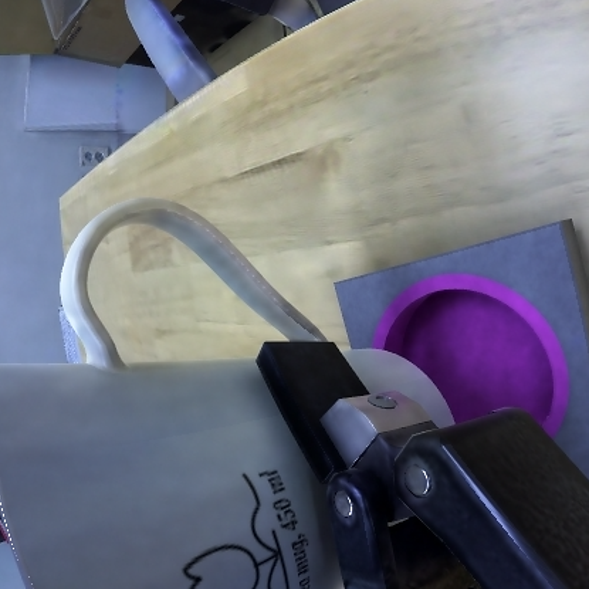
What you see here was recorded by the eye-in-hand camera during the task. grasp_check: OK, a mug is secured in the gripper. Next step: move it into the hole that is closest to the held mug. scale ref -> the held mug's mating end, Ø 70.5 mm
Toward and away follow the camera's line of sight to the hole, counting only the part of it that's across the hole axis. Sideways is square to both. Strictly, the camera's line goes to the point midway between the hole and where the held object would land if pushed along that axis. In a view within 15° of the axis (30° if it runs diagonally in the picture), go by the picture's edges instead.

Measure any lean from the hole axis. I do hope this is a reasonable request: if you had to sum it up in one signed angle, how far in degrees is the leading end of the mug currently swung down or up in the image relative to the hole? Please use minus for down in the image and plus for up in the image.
-9°
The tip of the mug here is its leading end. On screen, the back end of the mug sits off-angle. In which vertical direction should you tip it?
Down
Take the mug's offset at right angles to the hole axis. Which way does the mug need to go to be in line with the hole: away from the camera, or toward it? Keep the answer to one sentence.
It needs to go toward the camera.
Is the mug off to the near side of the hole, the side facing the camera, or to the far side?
far
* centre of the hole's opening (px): [460, 381]
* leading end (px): [382, 435]
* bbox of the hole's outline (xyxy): [382, 289, 553, 462]
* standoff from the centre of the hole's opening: 22 mm
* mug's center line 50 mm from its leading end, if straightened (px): [289, 501]
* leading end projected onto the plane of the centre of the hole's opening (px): [412, 412]
